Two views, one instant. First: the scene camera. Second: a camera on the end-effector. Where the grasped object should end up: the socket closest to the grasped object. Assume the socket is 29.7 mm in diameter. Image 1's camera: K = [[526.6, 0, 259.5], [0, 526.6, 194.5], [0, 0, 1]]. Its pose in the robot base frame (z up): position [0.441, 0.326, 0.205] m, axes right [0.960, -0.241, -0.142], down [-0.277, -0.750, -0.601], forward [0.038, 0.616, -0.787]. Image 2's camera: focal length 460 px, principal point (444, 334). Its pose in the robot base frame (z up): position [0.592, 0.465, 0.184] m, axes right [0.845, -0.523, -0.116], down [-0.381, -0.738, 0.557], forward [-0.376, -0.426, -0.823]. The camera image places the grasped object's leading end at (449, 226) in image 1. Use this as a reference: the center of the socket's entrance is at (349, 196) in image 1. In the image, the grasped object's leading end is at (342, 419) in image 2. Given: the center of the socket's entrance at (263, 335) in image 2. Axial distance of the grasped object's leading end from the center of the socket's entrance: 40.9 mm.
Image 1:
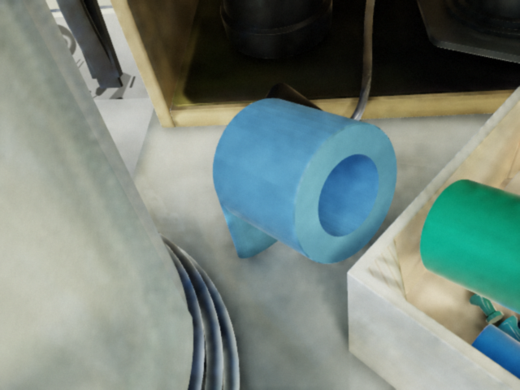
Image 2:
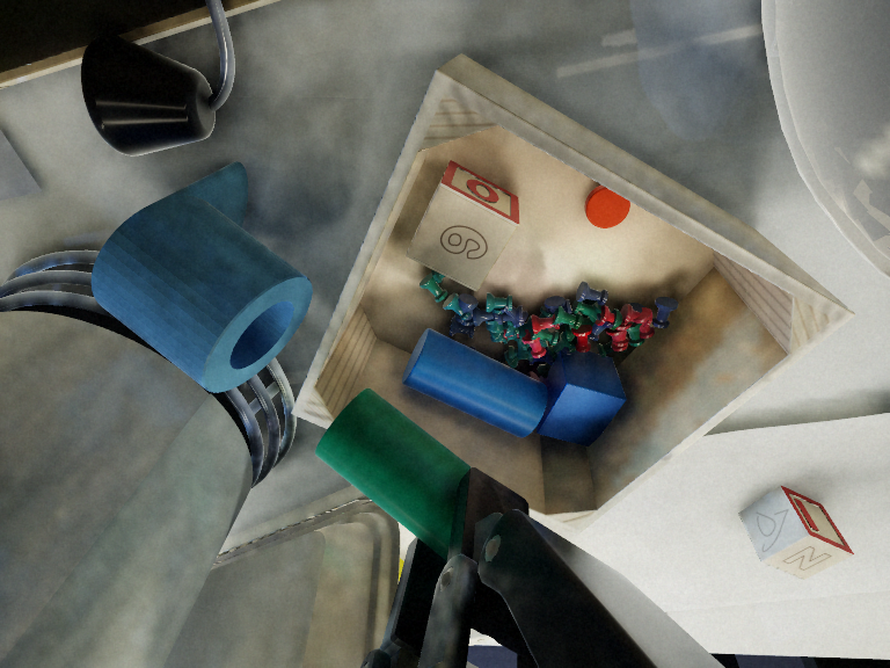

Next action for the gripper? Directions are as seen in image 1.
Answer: Move the grasped object 3.1 mm down in the image and 6.5 mm away from the camera. Then guide it straight in.
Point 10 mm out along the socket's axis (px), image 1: (372, 205)
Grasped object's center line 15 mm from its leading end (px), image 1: (501, 246)
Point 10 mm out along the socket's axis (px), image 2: (285, 352)
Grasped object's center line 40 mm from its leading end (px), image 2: (438, 495)
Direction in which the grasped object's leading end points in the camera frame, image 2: [-0.80, -0.60, 0.09]
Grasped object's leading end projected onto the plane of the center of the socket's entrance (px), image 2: (247, 346)
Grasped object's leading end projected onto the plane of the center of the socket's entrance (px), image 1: (342, 183)
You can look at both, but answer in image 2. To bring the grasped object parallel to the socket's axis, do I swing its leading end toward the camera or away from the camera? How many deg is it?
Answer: Toward, 1°
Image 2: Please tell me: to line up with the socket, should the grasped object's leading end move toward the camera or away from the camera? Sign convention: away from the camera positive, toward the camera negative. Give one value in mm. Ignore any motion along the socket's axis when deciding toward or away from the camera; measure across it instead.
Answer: 3.9
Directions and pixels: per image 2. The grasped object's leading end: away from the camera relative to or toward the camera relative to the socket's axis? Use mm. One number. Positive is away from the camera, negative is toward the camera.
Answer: -3.9
